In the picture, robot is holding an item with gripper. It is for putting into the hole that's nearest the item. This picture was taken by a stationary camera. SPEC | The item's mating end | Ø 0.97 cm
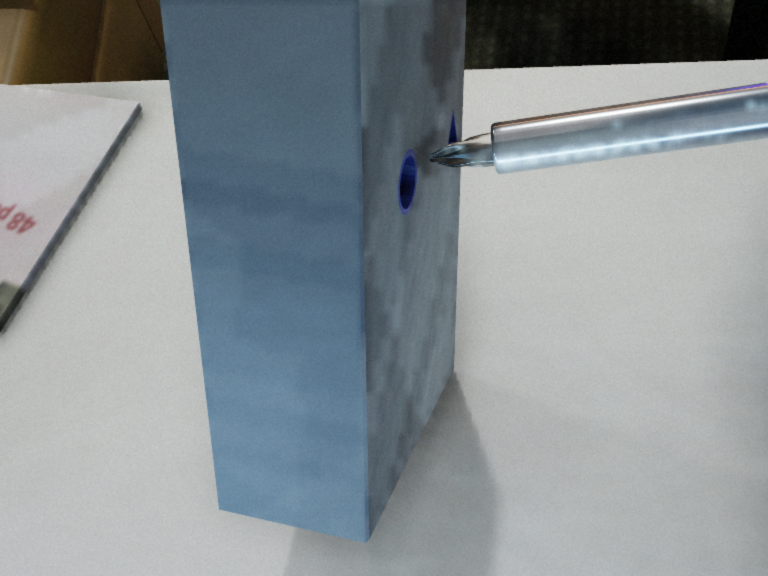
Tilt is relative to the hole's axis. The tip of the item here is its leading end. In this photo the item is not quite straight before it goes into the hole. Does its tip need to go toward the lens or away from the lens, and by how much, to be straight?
Away from the lens, 5°
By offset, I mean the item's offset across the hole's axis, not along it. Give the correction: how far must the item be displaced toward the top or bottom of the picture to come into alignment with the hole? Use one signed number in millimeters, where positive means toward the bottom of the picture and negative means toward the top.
+5 mm
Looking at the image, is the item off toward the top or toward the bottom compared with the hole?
It's off toward the top of the image.
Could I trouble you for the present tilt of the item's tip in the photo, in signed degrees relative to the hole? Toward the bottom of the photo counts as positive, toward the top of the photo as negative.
+13°
